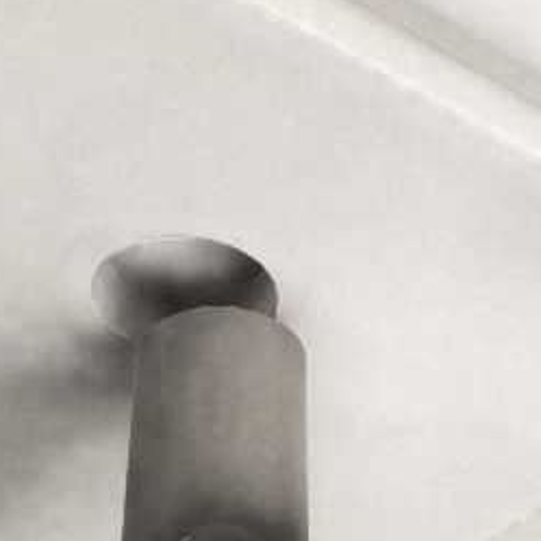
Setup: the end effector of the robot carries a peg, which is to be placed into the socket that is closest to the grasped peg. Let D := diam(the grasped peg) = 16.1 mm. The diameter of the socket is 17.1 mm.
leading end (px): [221, 355]
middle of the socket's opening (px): [184, 298]
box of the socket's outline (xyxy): [91, 238, 276, 353]
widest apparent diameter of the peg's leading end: 169 px
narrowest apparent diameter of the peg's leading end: 100 px
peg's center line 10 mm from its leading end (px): [218, 443]
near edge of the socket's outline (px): [185, 237]
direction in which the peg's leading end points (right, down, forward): [-0.02, -0.81, 0.58]
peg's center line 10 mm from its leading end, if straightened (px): [218, 444]
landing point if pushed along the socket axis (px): [222, 332]
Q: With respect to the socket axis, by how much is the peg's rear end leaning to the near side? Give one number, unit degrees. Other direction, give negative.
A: 0.4
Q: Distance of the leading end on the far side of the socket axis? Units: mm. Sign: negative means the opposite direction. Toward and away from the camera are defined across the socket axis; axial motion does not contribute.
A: 4.9
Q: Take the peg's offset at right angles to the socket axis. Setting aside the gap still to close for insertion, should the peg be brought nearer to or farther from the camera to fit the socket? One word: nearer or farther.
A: nearer
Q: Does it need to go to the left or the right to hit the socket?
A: left
